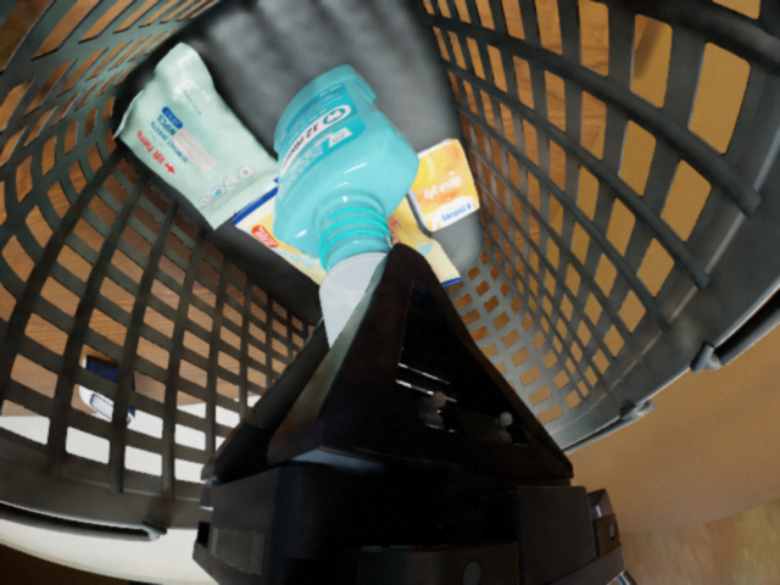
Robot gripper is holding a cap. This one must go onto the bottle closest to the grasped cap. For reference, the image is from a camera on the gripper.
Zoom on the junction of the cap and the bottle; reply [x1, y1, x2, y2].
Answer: [280, 220, 420, 360]
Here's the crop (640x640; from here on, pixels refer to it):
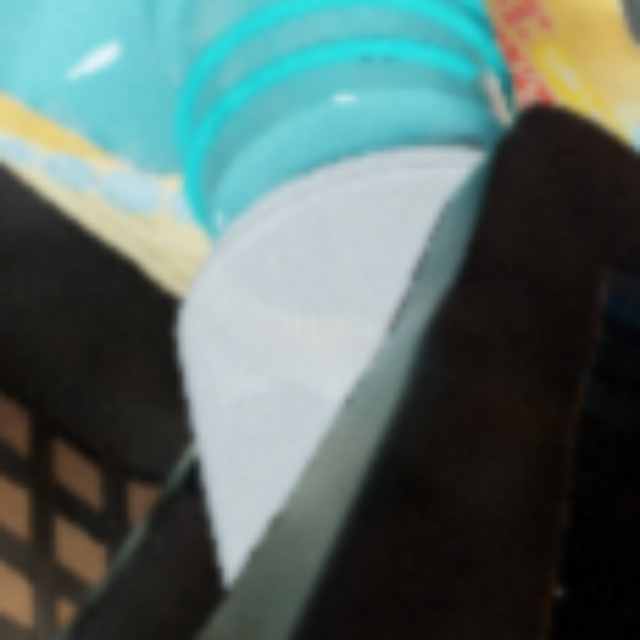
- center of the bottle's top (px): [372, 221]
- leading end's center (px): [385, 269]
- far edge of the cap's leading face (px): [410, 360]
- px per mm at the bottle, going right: 12.5
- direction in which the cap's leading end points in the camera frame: [-0.24, -0.83, 0.50]
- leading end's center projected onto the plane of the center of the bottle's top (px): [378, 241]
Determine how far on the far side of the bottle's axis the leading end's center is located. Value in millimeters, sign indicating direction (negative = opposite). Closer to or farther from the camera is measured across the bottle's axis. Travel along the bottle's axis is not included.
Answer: 2.6
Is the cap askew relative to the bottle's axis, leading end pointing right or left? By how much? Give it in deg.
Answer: 1° right
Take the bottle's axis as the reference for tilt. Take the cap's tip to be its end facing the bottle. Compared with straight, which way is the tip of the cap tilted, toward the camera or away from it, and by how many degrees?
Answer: Toward the camera, 6°
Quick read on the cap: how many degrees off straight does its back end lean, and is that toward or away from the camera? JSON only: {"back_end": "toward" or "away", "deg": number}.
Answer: {"back_end": "away", "deg": 6}
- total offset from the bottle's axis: 2.6 mm
